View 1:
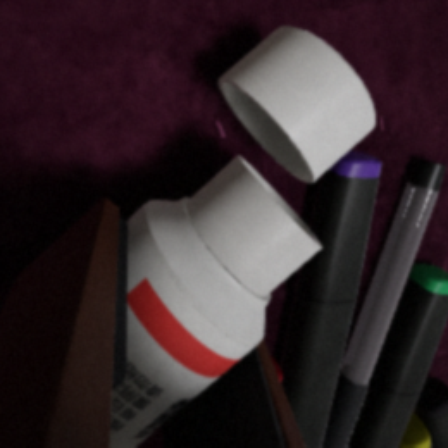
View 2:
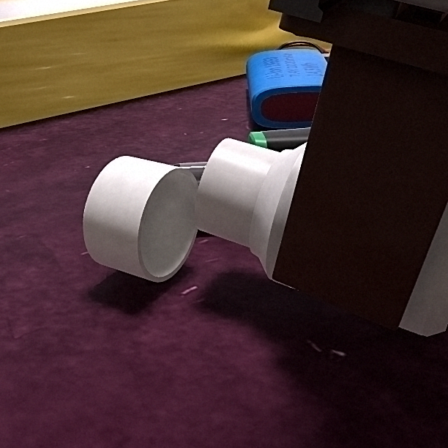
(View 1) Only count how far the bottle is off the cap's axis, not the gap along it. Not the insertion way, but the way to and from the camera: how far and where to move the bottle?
3.5 mm farther from the camera

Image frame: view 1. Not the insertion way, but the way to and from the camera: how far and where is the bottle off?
3.5 mm too close to the camera

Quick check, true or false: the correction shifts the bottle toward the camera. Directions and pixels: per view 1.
False

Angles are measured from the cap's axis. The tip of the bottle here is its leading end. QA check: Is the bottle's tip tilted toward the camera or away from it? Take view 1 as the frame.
The tip is tilted 10° toward the camera.

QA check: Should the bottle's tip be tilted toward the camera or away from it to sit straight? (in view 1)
The tip should be tilted 10° away from the camera.

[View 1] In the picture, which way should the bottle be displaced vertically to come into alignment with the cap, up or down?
Up
